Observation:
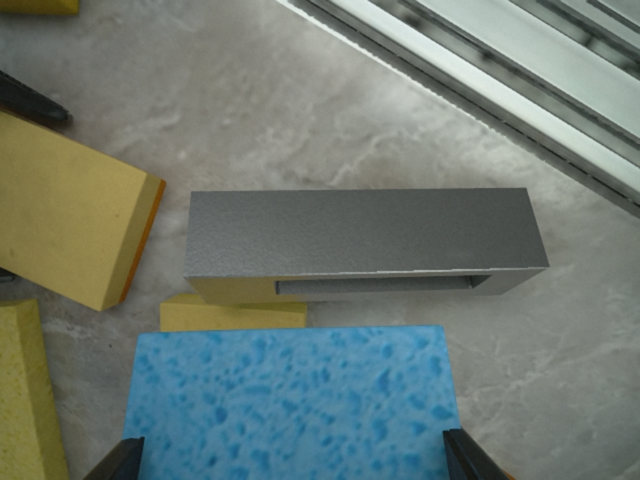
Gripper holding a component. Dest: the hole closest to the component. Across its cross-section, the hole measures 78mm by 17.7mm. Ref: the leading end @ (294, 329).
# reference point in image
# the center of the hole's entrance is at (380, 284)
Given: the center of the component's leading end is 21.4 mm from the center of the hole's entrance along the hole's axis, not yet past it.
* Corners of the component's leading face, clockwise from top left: (137, 327), (442, 319), (424, 331), (158, 339)
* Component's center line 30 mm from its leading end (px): (295, 457)
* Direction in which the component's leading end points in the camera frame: [-0.04, -0.91, 0.40]
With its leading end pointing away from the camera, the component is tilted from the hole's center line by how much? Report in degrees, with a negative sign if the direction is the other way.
+0.2
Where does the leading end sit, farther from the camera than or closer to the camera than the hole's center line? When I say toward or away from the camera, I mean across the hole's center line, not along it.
Closer
